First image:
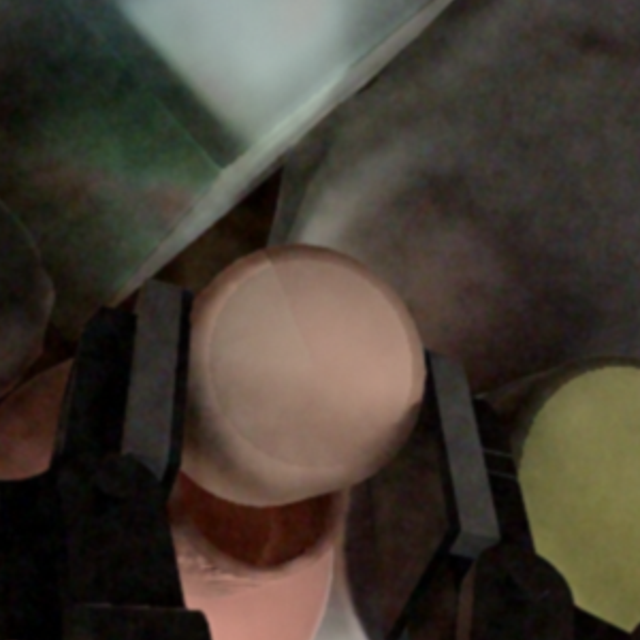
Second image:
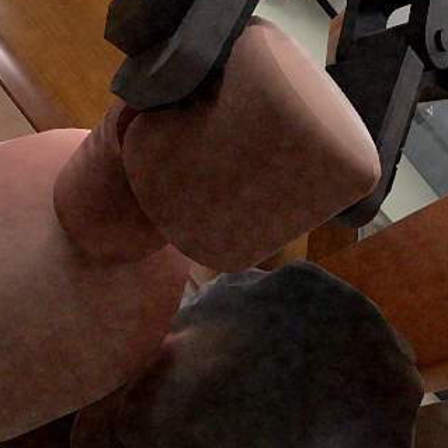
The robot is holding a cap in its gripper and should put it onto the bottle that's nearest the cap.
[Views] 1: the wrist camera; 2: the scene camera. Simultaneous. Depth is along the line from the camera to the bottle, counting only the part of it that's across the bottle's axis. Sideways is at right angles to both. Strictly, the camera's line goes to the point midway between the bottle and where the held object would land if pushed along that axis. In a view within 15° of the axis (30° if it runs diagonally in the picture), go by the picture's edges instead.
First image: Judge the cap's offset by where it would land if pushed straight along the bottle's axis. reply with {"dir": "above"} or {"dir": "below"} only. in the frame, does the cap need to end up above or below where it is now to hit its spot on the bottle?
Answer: {"dir": "below"}

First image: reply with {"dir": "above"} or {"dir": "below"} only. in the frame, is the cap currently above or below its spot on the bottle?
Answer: {"dir": "above"}

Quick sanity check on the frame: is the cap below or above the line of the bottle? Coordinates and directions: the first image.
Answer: Above

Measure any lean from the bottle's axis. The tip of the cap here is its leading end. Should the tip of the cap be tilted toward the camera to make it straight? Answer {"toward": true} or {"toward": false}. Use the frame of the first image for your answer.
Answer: {"toward": true}
